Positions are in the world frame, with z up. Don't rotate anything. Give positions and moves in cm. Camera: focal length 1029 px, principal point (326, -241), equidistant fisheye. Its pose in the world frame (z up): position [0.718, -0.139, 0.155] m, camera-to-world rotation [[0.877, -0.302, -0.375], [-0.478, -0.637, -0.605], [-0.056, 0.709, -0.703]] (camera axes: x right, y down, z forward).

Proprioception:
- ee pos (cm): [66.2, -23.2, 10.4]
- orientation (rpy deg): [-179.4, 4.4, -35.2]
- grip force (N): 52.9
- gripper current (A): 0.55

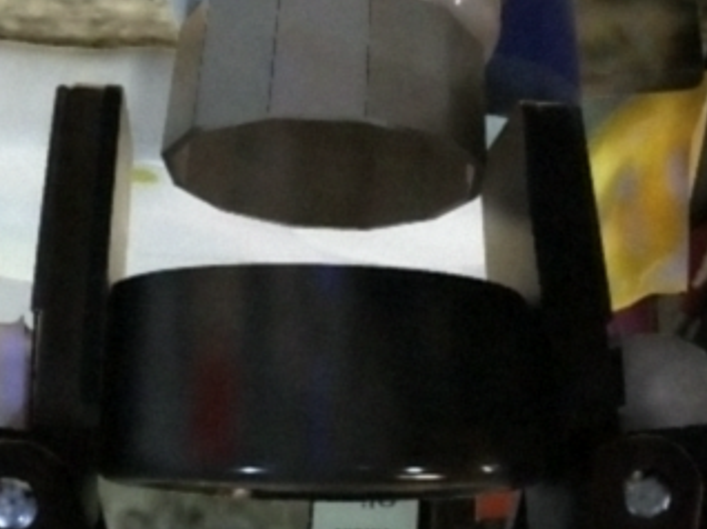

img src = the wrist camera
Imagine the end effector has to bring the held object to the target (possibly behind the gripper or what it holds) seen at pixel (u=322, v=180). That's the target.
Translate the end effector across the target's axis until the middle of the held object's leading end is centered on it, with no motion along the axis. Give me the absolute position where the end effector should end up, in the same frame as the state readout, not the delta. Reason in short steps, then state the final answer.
Now at [66.2, -23.2, 10.4]
Move by [-0.3, -0.6, 0.0]
x: 66.2 - 0.3 = 65.9
y: -23.2 - 0.6 = -23.8
z: 10.4 + 0.0 = 10.4
=> [65.9, -23.8, 10.4]
